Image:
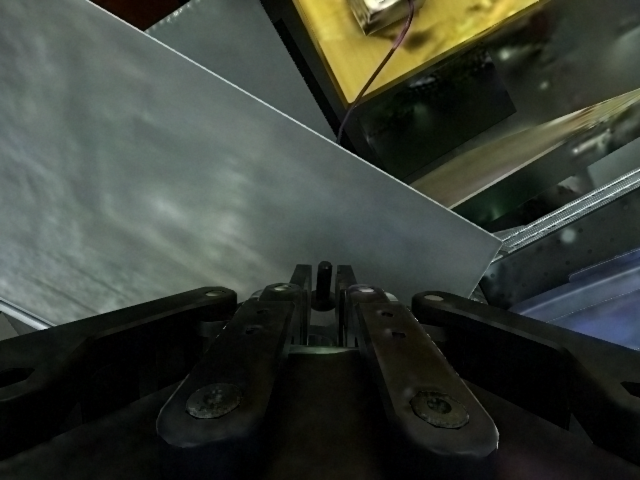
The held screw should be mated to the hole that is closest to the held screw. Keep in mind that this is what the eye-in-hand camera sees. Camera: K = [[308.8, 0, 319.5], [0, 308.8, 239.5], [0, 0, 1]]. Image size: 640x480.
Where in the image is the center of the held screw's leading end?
(321, 306)
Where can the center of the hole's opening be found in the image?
(313, 342)
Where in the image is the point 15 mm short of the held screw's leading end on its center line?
(324, 277)
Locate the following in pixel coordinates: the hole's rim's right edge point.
(331, 344)
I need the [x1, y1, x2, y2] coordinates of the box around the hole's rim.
[295, 335, 331, 351]
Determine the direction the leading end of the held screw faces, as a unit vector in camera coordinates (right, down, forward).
[-0.06, 0.91, 0.41]
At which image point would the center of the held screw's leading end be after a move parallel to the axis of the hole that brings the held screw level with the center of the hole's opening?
(319, 343)
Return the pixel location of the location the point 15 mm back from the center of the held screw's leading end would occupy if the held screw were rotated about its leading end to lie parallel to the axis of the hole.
(324, 273)
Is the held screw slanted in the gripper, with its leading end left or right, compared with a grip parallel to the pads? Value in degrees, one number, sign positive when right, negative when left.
-3
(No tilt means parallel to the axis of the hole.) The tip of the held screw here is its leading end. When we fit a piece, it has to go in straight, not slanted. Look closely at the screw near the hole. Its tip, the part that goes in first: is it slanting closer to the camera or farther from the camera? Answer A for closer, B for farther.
B
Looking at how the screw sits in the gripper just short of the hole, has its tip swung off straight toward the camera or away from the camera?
Its tip has swung 18° away from the camera.
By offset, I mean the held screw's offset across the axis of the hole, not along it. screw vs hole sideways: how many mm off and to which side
2.3 mm, right
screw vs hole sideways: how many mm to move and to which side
2.3 mm, left
